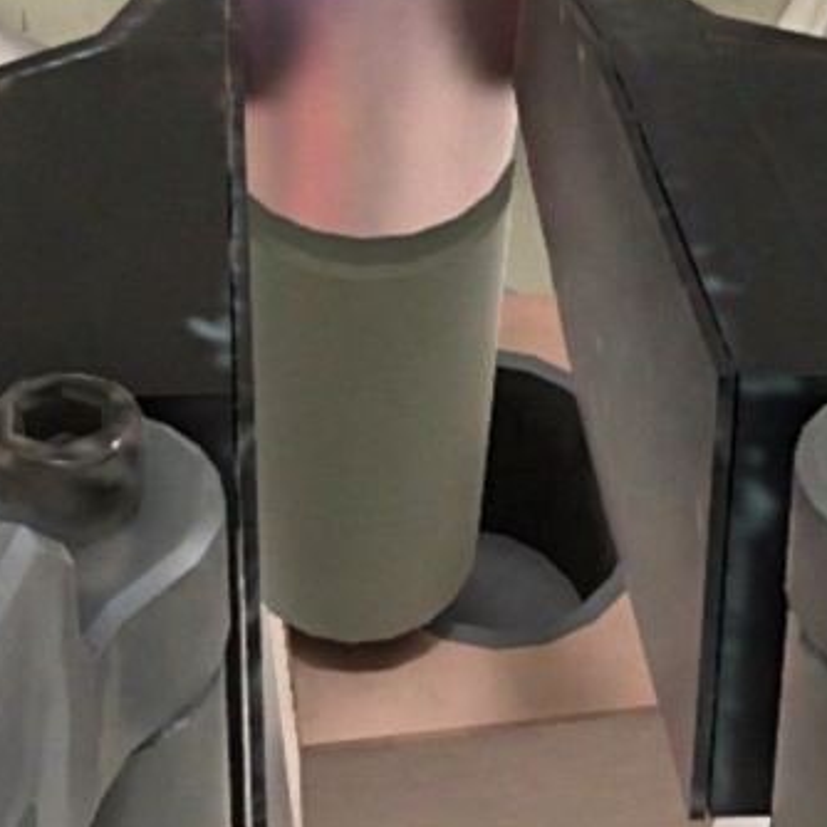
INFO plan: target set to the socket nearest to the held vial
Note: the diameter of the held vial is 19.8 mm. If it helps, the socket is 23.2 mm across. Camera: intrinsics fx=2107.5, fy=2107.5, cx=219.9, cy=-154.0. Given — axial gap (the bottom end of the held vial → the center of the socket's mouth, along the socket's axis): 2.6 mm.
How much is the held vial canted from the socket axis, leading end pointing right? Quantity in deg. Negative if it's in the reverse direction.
0
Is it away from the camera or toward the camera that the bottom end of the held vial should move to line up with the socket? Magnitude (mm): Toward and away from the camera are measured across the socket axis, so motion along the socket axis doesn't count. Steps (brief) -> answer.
Leading end at x=351, y=538, socket at x=491, y=490
Gap along the axis ≈ 2.6 mm
Pushed straight in, it lands at x=351, y=552
Its miss has a component of 75.5 px toward the camera
Scale that way ≈ 11.53 px/mm
Offset = 75.5 / 11.53 = 6.5 mm
Answer: 6.5 mm away
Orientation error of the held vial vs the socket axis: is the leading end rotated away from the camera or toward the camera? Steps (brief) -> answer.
Leading end at x=351, y=538
50 mm back along its center line: x=364, y=126
If it were straight, that would be at x=355, y=196
The difference has a component of 73.6 px away from the camera
At about 13.03 px/mm, that's 73.6 / 13.03 = 5.6 mm
Its top leans asin(5.6 / 50) = 6° that way, so its leading end points toward the camera
Answer: Toward
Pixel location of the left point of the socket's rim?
x=350, y=476
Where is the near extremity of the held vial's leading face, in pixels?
x=341, y=651
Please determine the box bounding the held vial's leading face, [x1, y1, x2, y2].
[233, 436, 470, 650]
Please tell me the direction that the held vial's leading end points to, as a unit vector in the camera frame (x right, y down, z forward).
[0.02, 0.75, 0.66]
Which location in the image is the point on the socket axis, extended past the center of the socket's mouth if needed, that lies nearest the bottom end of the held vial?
x=492, y=476
